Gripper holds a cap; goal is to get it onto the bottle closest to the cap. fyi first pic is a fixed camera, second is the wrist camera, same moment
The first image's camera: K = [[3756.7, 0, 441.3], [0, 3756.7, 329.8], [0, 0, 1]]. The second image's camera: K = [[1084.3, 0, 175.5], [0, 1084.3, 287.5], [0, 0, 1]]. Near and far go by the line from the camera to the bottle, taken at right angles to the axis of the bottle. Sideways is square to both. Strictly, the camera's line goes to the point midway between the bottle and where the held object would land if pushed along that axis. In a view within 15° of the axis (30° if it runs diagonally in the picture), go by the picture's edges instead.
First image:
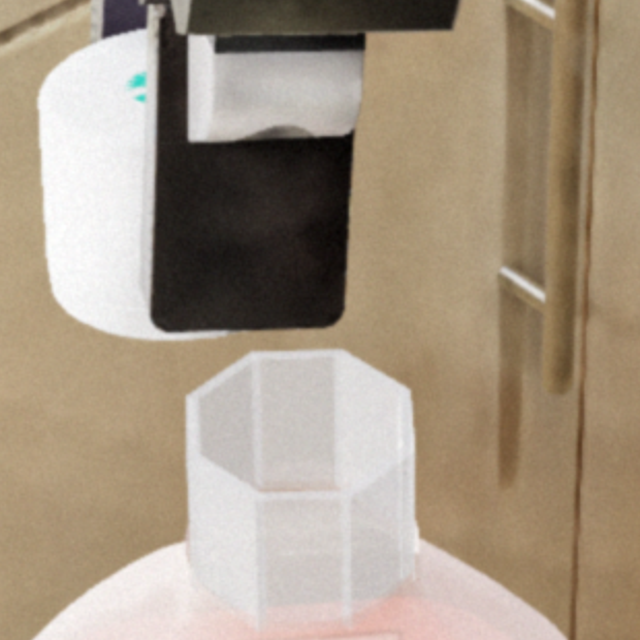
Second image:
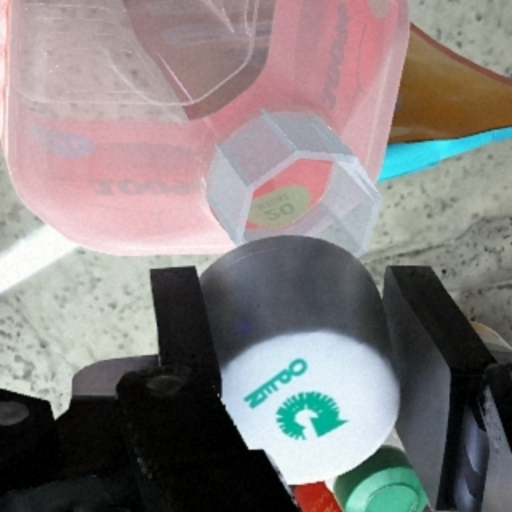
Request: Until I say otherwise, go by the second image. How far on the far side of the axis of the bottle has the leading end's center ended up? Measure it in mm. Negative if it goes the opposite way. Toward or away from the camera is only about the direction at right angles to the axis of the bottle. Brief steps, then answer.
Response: The second image: leading end at (280, 321), bottle at (308, 221)
The first image: leading end at (197, 267), bottle at (299, 423)
Let g be the gap along the axis, d the offset away from the second image's camera, and s the offset to the right in the second image
s ≈ -13.4 mm
In the second image it looks 10.2 mm out along the axis: 0.55 g + 0.83 d + 0.05 s = 10.2
In the first image it looks 17.5 mm out along the axis: 0.75 g - 0.47 d - 0.47 s = 17.5
Solving: g = 16.4 mm, d = 2.3 mm
Answer: 2.3

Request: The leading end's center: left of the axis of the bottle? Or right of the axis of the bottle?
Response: left

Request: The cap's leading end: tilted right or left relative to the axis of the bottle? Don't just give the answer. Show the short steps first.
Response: Leading end at (280, 321)
20 mm back along its center line: (299, 396)
If it were straight, that would be at (323, 390)
The difference has a component of 23.7 px left
At about 6.77 px/mm, that's 23.7 / 6.77 = 3.5 mm
Its rear end leans asin(3.5 / 20) = 10° that way, so its leading end points right
Answer: right
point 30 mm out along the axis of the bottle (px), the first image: (295, 213)
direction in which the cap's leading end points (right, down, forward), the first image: [0.07, 0.86, 0.50]
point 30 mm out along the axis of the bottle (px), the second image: (375, 306)
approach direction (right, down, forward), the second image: [-0.24, -0.48, 0.84]
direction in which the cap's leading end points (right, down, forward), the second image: [-0.05, -0.53, 0.85]
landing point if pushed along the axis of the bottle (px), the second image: (251, 273)
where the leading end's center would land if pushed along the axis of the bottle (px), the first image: (201, 379)
